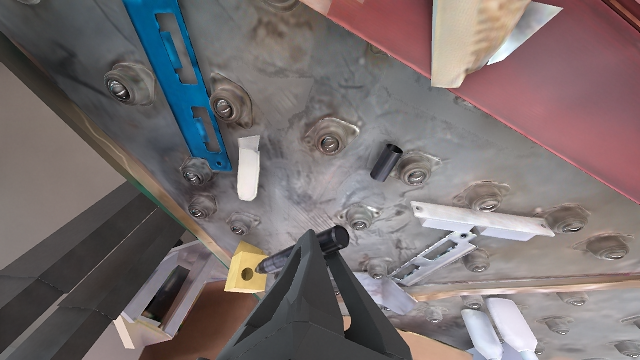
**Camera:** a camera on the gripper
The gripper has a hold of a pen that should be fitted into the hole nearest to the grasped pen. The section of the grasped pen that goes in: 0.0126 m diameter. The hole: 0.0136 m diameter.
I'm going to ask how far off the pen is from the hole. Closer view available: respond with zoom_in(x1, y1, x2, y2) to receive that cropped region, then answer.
zoom_in(200, 220, 300, 320)
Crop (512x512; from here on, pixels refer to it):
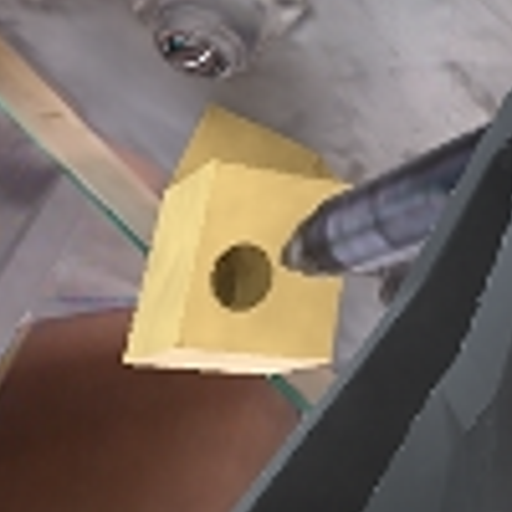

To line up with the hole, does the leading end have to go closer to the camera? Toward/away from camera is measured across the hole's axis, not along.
Yes

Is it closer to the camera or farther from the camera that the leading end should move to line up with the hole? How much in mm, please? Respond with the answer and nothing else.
3.2 mm closer

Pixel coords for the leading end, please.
[285, 259]

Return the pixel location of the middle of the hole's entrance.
[242, 276]

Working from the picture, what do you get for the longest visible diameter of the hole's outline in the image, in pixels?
70

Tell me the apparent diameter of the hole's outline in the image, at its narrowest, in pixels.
61

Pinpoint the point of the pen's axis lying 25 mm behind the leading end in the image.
[333, 239]

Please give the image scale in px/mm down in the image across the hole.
4.9

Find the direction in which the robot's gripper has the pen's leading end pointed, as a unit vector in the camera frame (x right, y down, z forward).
[-0.58, 0.45, 0.68]

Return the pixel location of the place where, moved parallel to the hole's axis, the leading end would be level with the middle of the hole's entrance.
[256, 270]
